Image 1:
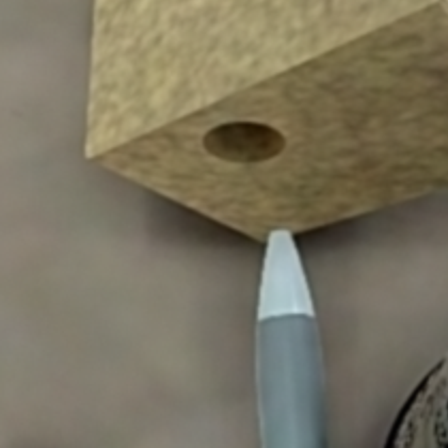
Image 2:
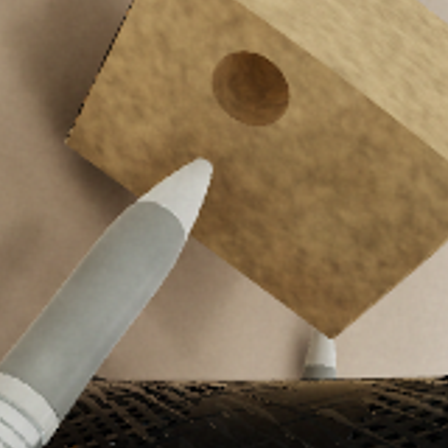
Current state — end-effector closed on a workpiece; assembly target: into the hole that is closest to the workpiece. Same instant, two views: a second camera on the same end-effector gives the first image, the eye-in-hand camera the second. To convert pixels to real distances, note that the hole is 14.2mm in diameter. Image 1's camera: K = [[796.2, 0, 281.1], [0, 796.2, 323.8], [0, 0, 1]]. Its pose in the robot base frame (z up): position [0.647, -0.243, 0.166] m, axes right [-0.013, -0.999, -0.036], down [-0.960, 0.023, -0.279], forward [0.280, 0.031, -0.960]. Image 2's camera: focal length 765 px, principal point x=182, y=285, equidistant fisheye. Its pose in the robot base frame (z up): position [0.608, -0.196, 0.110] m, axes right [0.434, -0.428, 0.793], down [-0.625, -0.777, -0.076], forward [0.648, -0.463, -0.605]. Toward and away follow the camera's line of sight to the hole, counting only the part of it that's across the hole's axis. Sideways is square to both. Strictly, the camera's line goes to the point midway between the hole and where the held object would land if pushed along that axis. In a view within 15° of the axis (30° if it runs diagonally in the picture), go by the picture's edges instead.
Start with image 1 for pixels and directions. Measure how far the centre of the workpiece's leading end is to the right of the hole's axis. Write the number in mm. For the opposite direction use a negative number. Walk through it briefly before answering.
Leading end at x=280, y=232, hole at x=244, y=143
Gap along the axis ≈ 14.3 mm
Pushed straight in, it lands at x=279, y=157
Its miss has a component of 34.9 px to the right
Scale that way ≈ 5.79 px/mm
Offset = 34.9 / 5.79 = 6.0 mm
Final answer: 6.0
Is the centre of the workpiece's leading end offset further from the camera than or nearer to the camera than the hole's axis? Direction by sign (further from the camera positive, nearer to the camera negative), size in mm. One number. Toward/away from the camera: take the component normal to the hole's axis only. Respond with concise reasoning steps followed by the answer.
Image 1: leading end at x=280, y=232, hole at x=244, y=143
Image 2: leading end at x=203, y=166, hole at x=250, y=89
Let g be the gap along the axis, d the offset away from image 1's camera, and s the offset to the right in image 1
s ≈ 6.0 mm
In image 1 it looks 14.8 mm out along the axis: 0.87 g + 0.49 d - 0.01 s = 14.8
In image 2 it looks 2.3 mm across the axis (right is positive): -0.55 d + 0.84 s = 2.3
Solving: g = 14.3 mm, d = 5.0 mm
Final answer: 5.0
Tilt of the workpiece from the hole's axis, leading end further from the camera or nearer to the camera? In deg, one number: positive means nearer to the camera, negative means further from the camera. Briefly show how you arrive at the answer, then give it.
Leading end at x=280, y=232
30 mm back along its center line: x=291, y=407
If it were straight, that would be at x=282, y=406
The difference has a component of 2.1 px further from the camera
At about 1.13 px/mm, that's 2.1 / 1.13 = 1.9 mm
Its tail end leans asin(1.9 / 30) = 4° that way, so its leading end points nearer to the camera
Final answer: 4
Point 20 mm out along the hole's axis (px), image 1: x=244, y=253
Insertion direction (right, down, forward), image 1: [-0.01, -0.96, 0.28]
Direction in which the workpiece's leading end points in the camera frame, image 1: [-0.06, -0.97, 0.22]
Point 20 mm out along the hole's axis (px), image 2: x=200, y=147
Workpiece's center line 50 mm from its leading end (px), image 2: x=24, y=398
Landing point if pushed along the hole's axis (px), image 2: x=237, y=124
